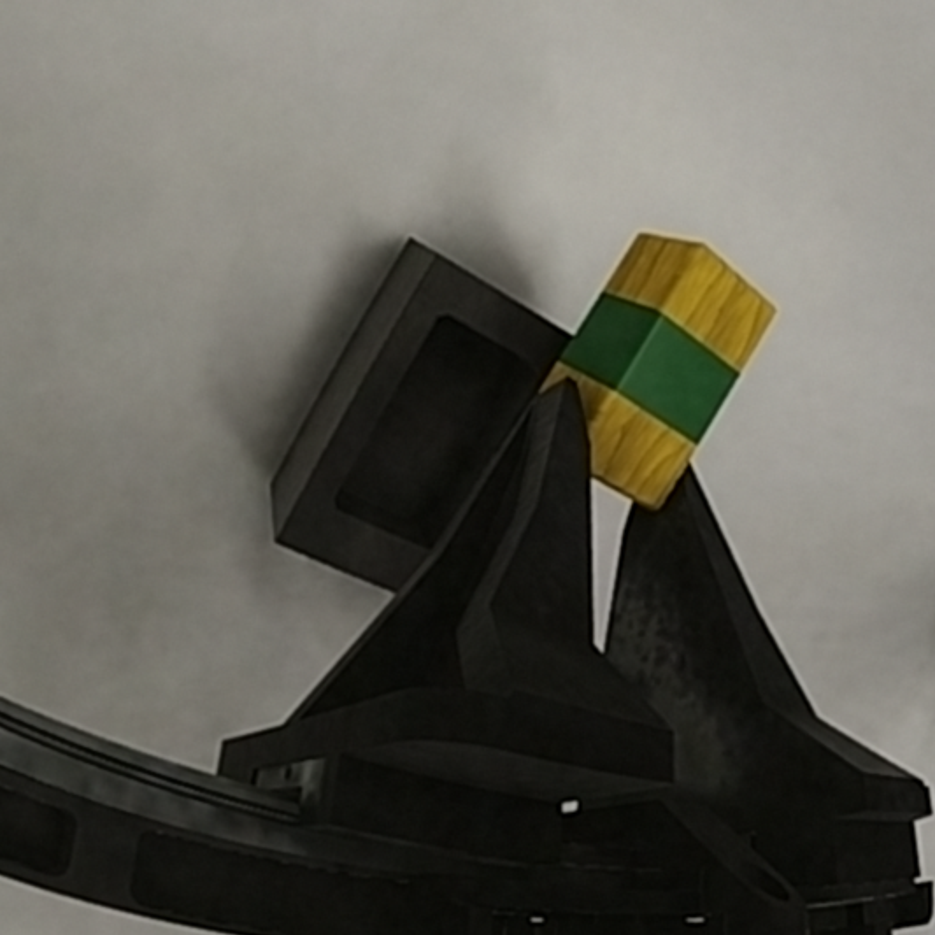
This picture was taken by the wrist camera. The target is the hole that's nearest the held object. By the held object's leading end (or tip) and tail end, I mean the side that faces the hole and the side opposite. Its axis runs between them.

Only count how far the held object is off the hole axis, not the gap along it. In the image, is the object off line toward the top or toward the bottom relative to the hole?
Toward the top
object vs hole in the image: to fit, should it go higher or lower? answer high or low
low
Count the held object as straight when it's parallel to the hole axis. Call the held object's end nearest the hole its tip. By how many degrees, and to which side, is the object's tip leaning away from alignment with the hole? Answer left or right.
5 degrees, left
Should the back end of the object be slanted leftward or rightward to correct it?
It should be slanted leftward.
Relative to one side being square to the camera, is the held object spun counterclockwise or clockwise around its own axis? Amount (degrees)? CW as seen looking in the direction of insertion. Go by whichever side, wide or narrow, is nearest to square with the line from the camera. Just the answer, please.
clockwise, 9°
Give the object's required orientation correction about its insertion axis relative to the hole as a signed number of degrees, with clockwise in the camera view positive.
-3°
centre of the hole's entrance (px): [436, 437]
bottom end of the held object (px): [620, 355]
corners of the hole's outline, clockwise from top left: [441, 310], [543, 369], [435, 552], [329, 506]
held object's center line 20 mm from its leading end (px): [675, 380]
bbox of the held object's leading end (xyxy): [513, 226, 715, 476]
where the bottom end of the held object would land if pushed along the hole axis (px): [598, 342]
